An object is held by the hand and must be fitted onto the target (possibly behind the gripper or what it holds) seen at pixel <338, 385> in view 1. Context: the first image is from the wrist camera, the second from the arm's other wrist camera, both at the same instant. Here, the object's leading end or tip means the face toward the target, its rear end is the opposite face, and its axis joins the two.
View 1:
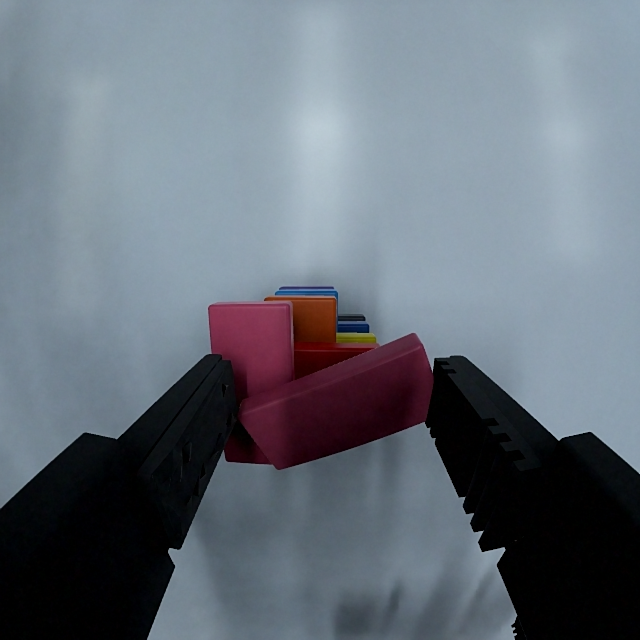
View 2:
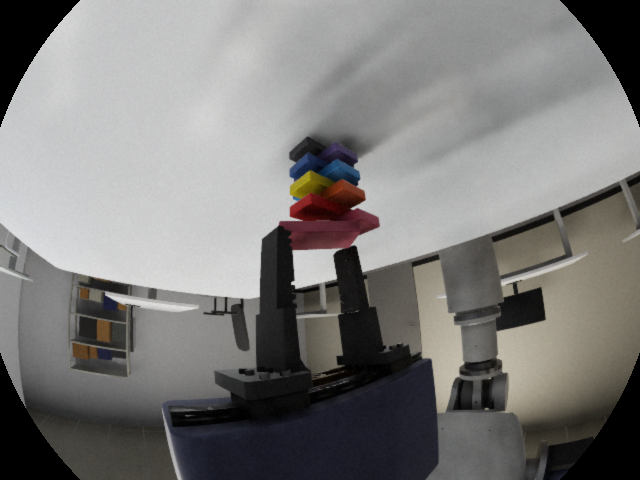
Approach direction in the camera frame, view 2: [-0.06, -0.94, 0.35]

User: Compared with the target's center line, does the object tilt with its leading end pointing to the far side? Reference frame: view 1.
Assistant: No

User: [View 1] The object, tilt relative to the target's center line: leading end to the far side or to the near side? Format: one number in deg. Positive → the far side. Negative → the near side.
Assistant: -11

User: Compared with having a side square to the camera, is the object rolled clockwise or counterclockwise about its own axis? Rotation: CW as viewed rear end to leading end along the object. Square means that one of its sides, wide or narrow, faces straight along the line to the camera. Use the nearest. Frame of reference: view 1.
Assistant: Counterclockwise
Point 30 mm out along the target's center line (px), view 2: (318, 268)
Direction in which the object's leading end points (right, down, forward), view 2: [-0.18, -0.86, 0.47]
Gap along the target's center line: 9.0 mm
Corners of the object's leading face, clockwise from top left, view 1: (240, 398), (414, 329), (438, 397), (280, 453)
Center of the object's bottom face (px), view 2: (316, 230)
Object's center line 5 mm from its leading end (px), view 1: (341, 413)

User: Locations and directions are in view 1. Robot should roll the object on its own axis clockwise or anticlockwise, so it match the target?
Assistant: clockwise

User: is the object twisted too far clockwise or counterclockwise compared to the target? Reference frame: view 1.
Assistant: counterclockwise
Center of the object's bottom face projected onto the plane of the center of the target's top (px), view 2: (315, 215)
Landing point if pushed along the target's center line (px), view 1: (339, 386)
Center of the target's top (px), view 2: (315, 215)
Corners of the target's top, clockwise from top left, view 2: (288, 217), (311, 202), (343, 214), (319, 226)
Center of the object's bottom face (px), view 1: (340, 400)

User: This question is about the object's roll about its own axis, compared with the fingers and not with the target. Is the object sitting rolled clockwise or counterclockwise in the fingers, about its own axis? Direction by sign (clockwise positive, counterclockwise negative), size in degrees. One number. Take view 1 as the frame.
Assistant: -25
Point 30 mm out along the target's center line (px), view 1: (343, 448)

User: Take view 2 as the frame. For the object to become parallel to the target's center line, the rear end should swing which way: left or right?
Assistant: Left
